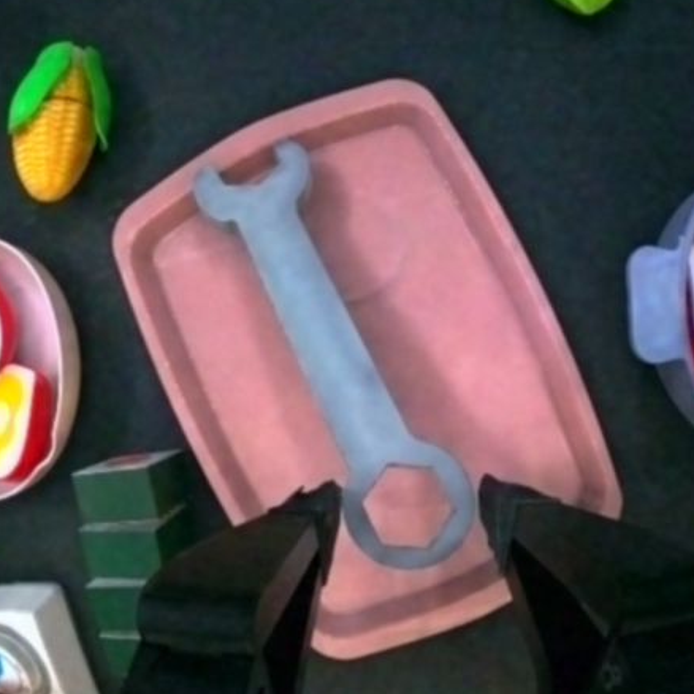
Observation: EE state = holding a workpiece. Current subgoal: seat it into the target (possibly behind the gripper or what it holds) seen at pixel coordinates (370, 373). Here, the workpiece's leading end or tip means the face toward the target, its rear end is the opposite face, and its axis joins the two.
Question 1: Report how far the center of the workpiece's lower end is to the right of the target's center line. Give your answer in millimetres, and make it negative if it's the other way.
-17.5
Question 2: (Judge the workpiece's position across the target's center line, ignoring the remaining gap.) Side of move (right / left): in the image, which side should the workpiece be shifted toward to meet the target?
Right
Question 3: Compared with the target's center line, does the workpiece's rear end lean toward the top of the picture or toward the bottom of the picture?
up
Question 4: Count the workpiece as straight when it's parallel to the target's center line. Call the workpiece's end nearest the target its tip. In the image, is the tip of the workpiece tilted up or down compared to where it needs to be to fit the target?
down
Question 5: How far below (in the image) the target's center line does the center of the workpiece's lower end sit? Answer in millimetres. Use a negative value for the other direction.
-13.5
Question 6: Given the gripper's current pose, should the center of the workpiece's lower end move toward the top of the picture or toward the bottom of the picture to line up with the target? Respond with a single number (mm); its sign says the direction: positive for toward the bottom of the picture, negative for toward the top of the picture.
13.5
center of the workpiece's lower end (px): (316, 334)
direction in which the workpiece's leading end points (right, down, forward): [-0.04, 0.29, 0.96]
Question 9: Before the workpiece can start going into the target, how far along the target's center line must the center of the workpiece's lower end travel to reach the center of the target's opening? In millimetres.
Unclear when looking along the axis: roughly 11 to 31 mm. A look from the side would help.
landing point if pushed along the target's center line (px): (323, 338)
